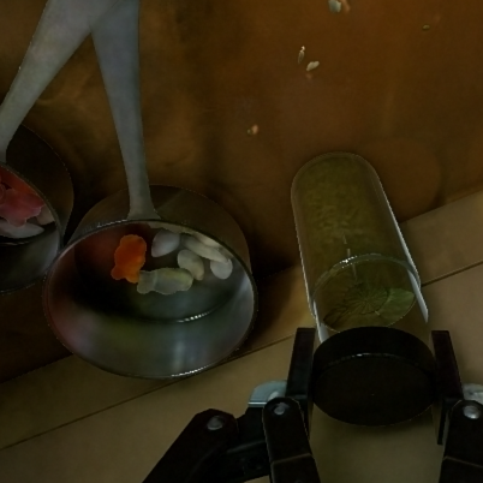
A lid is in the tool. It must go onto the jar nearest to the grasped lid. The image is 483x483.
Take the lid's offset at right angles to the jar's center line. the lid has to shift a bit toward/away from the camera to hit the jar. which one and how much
toward, 14 mm

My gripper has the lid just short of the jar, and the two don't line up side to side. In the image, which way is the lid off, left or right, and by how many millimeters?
Left, 4 mm

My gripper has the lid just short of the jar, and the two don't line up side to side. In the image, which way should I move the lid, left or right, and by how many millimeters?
Right, 4 mm

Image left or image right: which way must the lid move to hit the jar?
Image right

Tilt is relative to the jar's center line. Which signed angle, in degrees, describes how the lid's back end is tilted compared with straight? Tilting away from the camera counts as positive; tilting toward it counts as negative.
-2°

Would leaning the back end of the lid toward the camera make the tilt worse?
Yes

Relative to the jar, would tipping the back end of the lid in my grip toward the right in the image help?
Yes

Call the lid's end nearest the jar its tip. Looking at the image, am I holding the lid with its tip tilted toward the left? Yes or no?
No

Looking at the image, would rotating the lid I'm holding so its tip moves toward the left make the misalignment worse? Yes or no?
No
